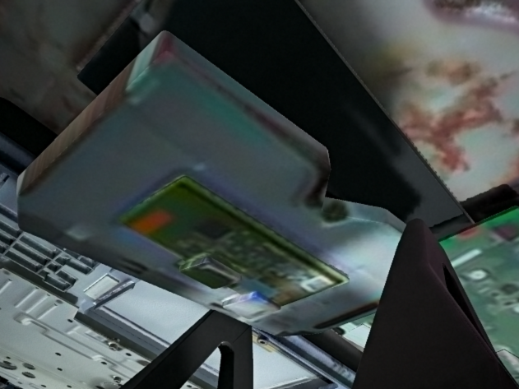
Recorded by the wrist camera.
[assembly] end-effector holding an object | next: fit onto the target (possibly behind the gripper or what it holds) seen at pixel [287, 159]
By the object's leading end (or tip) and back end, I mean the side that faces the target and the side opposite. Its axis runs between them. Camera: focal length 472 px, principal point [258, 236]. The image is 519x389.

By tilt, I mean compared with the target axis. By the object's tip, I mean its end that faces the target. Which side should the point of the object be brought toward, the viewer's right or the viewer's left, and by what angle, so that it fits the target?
The viewer's right, 14°

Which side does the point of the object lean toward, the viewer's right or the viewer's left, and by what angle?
The viewer's left, 14°

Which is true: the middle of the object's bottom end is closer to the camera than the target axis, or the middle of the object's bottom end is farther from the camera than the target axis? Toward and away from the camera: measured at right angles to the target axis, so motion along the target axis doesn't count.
farther

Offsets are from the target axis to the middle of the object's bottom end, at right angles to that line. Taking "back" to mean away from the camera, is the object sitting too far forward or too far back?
too far back

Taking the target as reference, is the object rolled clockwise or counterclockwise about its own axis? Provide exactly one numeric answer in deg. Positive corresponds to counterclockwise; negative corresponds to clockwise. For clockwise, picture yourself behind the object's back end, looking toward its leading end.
-2

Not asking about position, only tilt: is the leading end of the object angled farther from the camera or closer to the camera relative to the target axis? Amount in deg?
5 degrees closer

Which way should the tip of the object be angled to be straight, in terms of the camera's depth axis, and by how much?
Away from the camera, 5°

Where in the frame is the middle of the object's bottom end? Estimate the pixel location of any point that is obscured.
[260, 237]

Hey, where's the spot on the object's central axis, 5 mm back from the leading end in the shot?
[261, 252]

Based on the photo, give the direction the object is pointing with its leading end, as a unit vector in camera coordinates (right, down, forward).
[-0.05, -0.82, 0.57]

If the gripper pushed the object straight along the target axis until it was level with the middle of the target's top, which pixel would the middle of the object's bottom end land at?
[279, 162]

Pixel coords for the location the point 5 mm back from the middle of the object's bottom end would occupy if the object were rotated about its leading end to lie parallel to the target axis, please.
[257, 250]
